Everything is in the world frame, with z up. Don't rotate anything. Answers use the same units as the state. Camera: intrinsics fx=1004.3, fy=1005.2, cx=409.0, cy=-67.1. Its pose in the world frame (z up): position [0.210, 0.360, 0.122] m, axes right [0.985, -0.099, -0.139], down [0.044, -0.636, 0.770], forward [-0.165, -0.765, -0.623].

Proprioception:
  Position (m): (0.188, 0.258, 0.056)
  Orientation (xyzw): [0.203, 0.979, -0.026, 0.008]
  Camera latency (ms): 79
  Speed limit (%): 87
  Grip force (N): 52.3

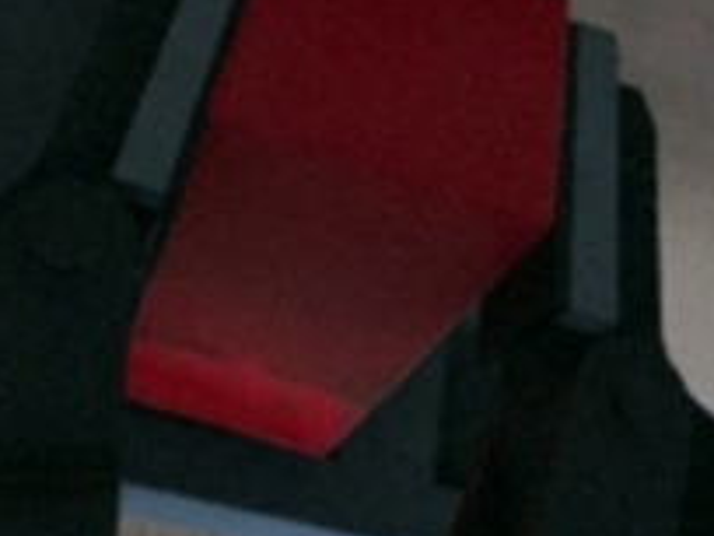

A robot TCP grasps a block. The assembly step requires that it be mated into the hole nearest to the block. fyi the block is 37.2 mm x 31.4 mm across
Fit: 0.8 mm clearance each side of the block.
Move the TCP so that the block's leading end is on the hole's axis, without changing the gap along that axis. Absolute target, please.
(0.190, 0.257, 0.055)
